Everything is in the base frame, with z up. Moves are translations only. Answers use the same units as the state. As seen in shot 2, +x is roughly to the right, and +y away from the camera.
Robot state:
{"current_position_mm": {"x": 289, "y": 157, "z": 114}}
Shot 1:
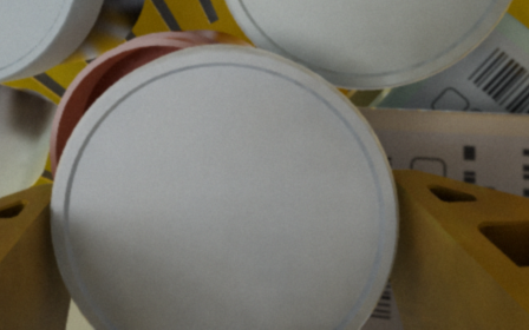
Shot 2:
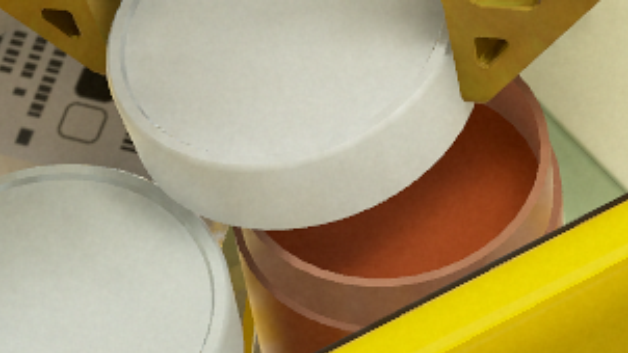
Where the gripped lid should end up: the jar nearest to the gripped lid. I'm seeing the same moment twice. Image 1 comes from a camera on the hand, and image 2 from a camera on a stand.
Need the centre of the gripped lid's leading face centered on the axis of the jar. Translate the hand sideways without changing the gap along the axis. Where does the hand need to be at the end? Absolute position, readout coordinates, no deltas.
{"x": 300, "y": 148, "z": 114}
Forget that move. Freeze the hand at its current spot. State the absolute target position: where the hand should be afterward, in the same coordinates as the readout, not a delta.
{"x": 289, "y": 157, "z": 114}
